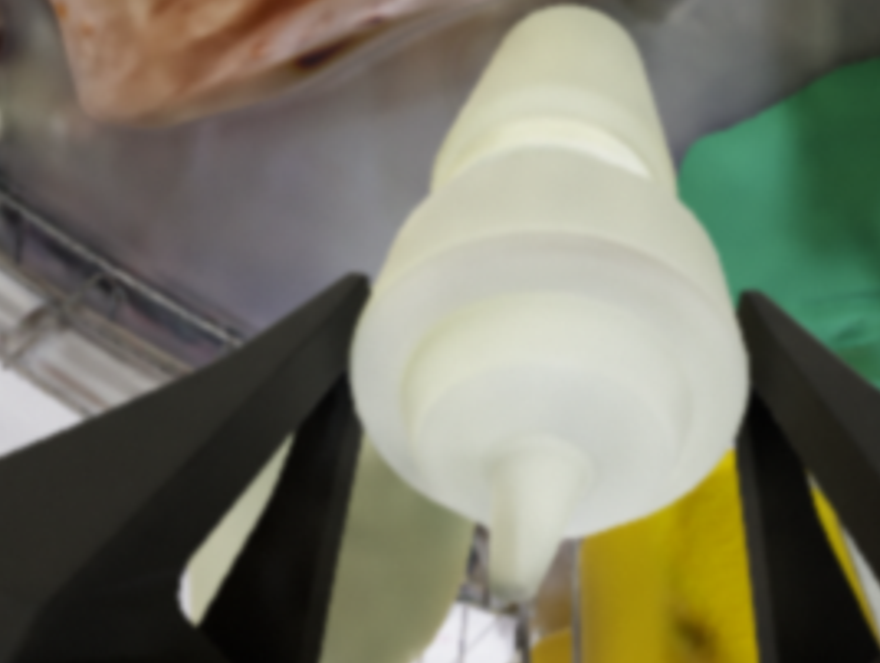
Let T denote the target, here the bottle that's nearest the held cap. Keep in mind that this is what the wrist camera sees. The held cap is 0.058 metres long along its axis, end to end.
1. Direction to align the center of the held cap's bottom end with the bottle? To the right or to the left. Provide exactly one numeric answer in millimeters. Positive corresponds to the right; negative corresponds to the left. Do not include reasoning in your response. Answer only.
-2.2
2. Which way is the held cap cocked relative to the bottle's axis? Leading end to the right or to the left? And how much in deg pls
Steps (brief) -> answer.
Leading end at [553, 312]
50 mm back along its center line: [536, 562]
If it were straight, that would be at [532, 561]
The difference has a component of 3.9 px to the right
At about 9.95 px/mm, that's 3.9 / 9.95 = 0.4 mm
Its rear end leans asin(0.4 / 50) = 0° that way
Answer: 0 degrees
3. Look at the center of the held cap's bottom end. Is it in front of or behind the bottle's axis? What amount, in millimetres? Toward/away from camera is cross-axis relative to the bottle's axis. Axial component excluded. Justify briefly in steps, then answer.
Leading end at [553, 312], bottle at [546, 259]
Gap along the axis ≈ 31.7 mm
Pushed straight on, it lands at [561, 227]
Its miss has a component of 33.4 px toward the viewer
Scale that way ≈ 4.46 px/mm
Offset = 33.4 / 4.46 = 7.5 mm
Answer: 7.5 mm in front
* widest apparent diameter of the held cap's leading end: 341 px
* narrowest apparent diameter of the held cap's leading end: 284 px
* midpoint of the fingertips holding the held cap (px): [553, 317]
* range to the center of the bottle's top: 15.0 cm
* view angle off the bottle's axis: 28 degrees
